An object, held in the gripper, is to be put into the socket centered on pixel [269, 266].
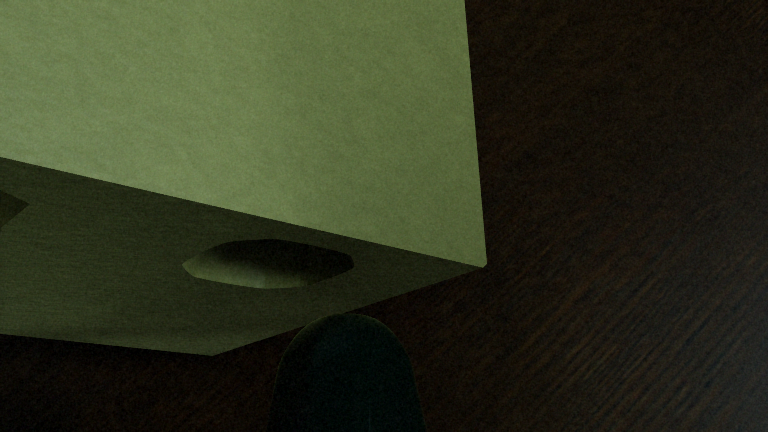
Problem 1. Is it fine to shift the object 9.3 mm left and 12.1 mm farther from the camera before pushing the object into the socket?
Yes. It's already straight, so go ahead.
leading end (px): [344, 316]
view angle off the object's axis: 77°
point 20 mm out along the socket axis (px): [268, 419]
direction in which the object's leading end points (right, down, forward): [-0.03, -0.94, 0.33]
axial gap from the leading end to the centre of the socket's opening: 9.9 mm
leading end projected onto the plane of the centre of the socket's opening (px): [342, 236]
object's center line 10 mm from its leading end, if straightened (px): [347, 403]
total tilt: 1°
